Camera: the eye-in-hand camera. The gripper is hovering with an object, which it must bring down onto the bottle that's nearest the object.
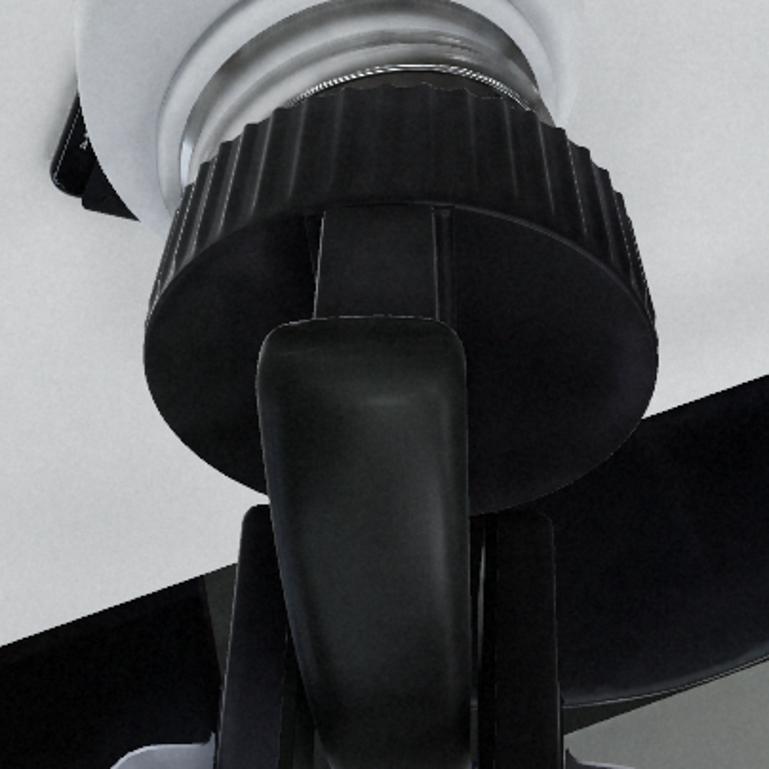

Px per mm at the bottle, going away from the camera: 4.6
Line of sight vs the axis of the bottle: 44 degrees
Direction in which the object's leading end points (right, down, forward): [0.06, -0.76, 0.65]
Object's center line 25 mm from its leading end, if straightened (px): (441, 403)
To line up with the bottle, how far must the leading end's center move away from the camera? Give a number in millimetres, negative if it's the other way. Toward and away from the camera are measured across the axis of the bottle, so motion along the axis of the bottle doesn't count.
0
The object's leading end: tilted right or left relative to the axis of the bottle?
Right
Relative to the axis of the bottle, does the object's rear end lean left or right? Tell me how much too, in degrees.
14 degrees left
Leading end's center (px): (397, 272)
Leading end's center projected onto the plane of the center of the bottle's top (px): (380, 222)
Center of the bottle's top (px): (382, 222)
